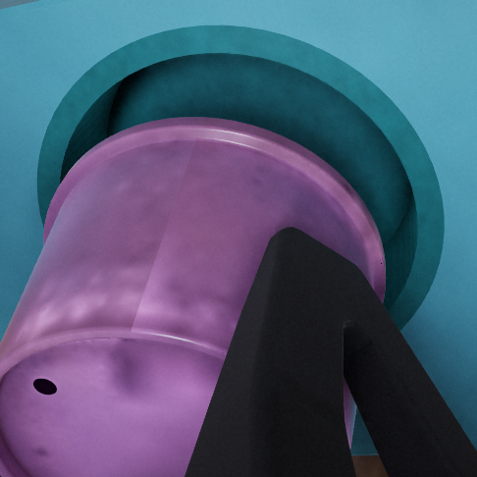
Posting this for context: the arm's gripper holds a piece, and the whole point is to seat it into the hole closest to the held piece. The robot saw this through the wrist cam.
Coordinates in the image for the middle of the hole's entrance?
(232, 230)

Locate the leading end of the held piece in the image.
(214, 267)

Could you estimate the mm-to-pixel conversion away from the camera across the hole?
4.6

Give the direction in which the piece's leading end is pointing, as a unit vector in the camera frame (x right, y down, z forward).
[0.14, -0.58, 0.80]

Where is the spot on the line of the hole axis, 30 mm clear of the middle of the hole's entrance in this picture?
(190, 339)

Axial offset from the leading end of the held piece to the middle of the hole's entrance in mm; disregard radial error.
5.0 mm

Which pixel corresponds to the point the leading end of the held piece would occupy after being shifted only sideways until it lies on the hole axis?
(226, 245)

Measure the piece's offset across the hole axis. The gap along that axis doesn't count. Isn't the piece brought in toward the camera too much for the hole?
No

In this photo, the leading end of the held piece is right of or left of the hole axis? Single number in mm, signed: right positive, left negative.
-0.6

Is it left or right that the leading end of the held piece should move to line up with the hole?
right

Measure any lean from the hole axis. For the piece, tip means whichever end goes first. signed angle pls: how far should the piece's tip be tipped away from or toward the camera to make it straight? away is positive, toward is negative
+3°

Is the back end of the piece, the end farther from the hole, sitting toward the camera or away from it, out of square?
Away from it

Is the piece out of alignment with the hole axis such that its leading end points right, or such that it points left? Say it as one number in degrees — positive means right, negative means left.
-3

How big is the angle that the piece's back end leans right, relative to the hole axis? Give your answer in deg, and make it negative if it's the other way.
3
